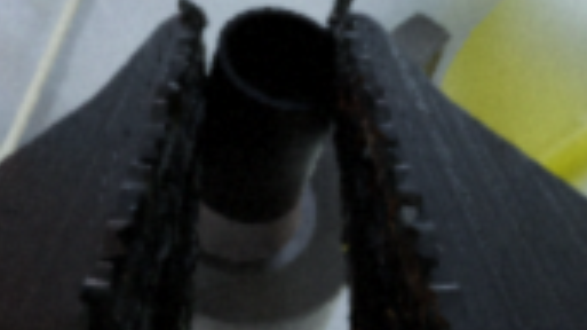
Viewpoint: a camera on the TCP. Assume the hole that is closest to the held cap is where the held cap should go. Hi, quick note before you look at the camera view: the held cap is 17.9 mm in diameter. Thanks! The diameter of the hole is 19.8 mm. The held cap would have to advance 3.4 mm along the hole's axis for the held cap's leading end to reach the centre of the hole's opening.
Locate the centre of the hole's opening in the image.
(235, 198)

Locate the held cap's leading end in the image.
(243, 174)

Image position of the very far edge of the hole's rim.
(252, 146)

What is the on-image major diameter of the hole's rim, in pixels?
138

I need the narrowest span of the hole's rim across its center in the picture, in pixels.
115

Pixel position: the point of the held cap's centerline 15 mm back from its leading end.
(266, 106)

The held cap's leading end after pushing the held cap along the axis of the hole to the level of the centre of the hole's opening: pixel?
(238, 188)

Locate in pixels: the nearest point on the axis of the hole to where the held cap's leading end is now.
(240, 184)

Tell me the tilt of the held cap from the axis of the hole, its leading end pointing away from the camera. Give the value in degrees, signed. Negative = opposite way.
-2

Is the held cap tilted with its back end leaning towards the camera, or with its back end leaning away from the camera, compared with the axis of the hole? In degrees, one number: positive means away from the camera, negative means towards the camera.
+2

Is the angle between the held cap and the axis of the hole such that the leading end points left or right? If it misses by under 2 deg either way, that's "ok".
ok
